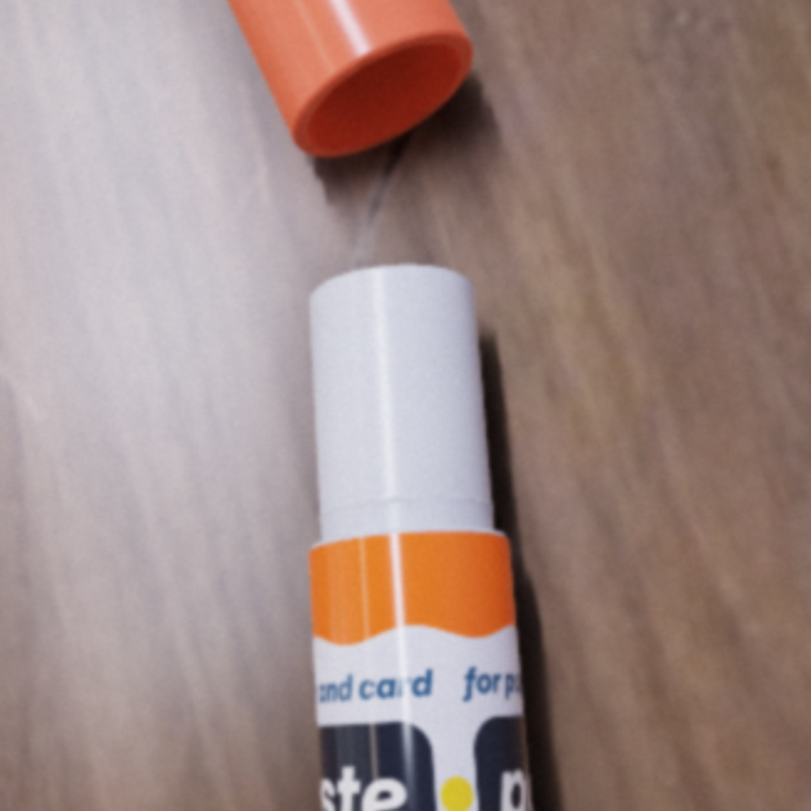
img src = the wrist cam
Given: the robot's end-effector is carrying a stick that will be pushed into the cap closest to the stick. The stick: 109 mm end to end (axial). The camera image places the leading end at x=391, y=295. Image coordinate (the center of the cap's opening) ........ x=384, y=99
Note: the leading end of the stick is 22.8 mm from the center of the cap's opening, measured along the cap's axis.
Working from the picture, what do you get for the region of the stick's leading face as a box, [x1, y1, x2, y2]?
[309, 263, 473, 323]

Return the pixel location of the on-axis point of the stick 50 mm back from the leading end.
x=418, y=700

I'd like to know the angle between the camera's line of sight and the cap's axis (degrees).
65°

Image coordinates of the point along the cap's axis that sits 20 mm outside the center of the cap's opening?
x=452, y=236

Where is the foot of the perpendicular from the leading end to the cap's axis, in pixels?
x=462, y=255

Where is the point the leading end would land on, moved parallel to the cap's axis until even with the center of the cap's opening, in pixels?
x=316, y=141

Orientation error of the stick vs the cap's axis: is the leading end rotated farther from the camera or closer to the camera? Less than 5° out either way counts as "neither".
Farther

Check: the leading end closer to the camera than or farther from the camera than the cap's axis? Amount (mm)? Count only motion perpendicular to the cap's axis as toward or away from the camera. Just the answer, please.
Farther, 1 mm

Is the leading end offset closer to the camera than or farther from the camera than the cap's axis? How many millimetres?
Farther, 1 mm

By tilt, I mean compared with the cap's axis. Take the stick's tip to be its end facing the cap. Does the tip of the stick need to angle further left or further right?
Further left

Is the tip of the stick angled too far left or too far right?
Too far right
